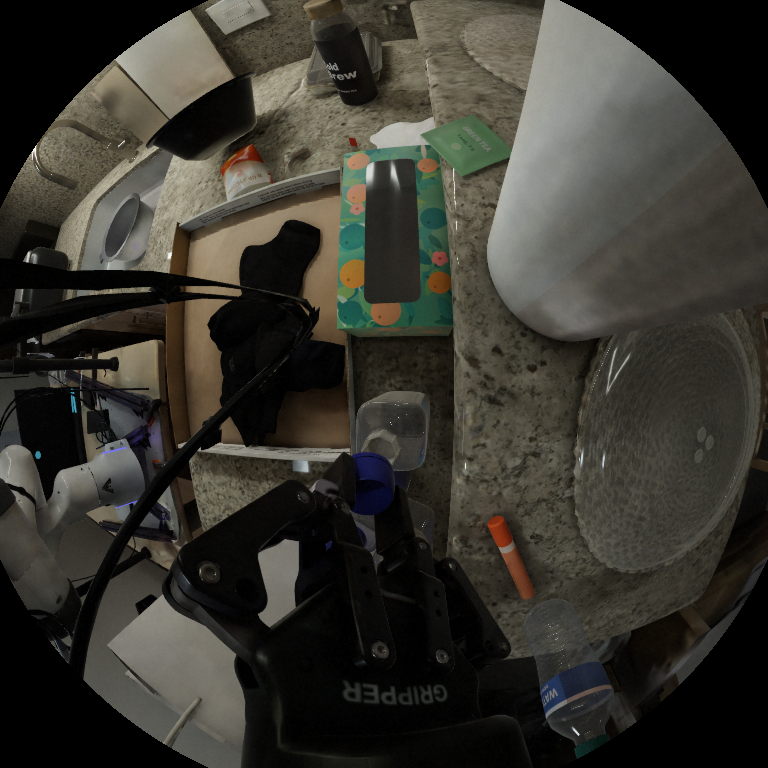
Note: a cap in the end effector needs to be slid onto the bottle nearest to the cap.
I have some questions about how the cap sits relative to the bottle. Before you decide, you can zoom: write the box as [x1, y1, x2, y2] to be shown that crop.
[320, 420, 420, 520]
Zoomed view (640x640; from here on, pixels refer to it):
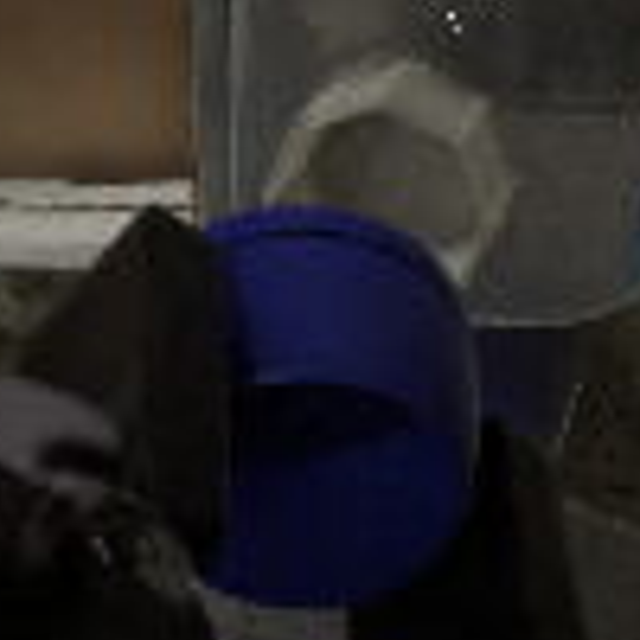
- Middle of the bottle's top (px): (377, 211)
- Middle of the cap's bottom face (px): (295, 346)
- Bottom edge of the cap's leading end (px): (296, 478)
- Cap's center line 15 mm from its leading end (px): (303, 451)
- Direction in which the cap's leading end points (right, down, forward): [-0.09, -0.32, 0.94]
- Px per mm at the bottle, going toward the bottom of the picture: 8.8
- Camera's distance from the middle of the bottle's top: 20.3 cm
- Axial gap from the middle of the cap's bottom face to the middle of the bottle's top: 36.5 mm
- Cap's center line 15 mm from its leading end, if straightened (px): (252, 408)
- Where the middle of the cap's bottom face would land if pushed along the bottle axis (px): (375, 229)
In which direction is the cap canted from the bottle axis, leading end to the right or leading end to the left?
Left
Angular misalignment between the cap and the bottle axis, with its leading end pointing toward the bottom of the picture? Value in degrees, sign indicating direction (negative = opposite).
-15.7
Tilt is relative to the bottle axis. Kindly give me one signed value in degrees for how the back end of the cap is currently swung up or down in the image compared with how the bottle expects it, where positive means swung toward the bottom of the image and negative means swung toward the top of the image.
+15.7°
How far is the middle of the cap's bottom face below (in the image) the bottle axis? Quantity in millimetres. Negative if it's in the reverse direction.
2.1
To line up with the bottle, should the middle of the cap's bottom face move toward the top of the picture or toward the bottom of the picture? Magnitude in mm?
2.1 mm up
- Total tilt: 22.1°
